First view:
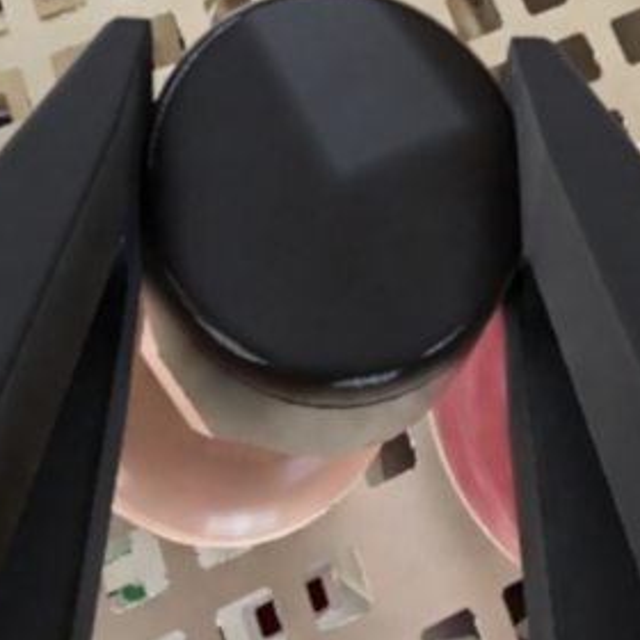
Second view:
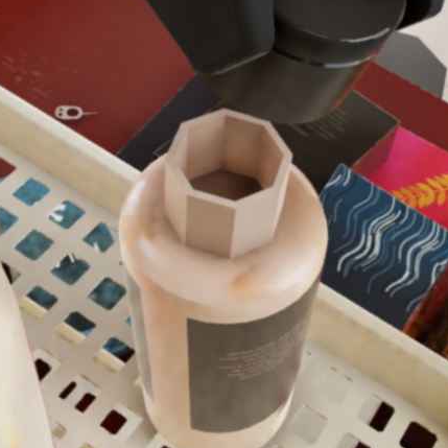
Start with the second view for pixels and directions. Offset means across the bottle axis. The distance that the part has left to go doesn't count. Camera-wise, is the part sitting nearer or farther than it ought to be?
nearer

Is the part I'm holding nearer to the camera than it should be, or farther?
It's nearer than it should be.

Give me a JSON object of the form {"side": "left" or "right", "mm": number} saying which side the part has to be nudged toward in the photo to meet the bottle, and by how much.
{"side": "left", "mm": 4.0}

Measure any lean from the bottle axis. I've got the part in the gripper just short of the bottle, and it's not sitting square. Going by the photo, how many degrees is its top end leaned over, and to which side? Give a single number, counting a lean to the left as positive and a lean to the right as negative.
-16°

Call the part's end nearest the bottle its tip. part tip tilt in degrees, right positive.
-16

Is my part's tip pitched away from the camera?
Yes.
